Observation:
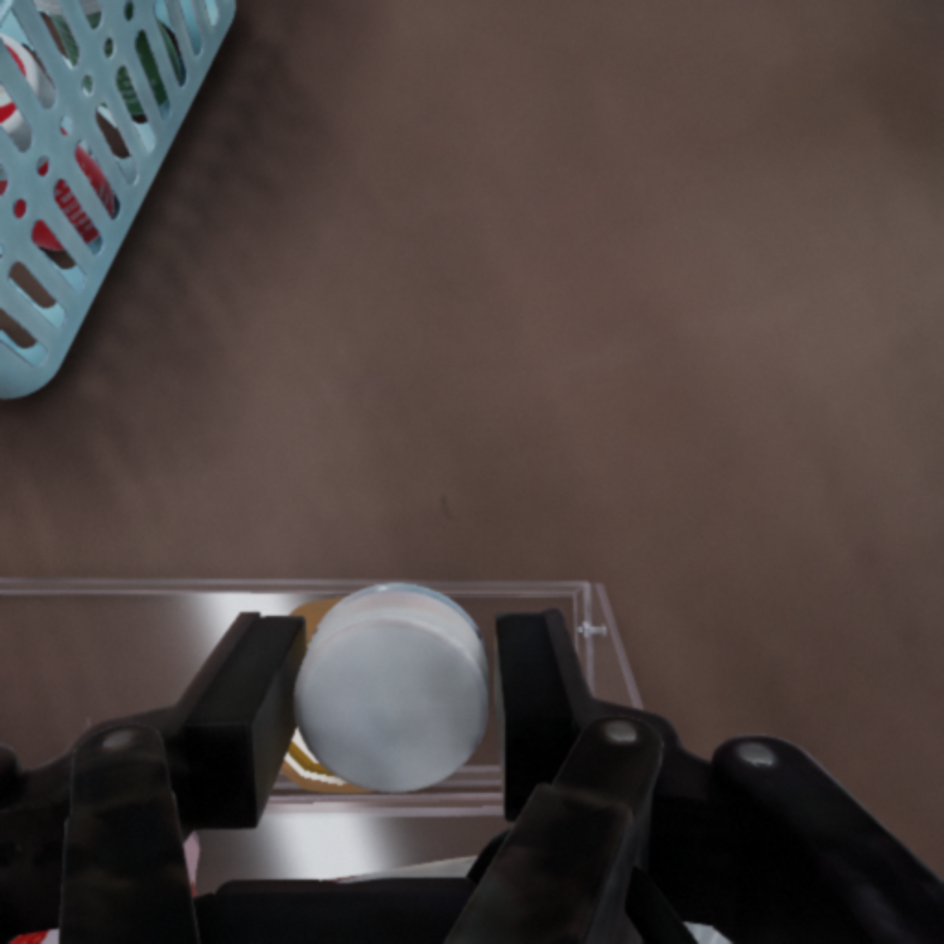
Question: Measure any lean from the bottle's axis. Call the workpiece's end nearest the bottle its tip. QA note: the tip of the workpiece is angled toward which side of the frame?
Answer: Right

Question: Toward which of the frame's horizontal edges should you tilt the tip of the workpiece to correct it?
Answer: Toward the bottom edge

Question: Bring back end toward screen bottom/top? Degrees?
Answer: Toward screen top, 26°

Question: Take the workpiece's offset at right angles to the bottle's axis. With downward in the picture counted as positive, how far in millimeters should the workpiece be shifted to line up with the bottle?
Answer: +9.3 mm

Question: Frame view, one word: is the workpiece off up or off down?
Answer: up

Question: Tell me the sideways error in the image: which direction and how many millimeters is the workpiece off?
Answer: Right, 13.6 mm

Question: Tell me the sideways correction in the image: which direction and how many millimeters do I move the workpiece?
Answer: Left, 13.6 mm
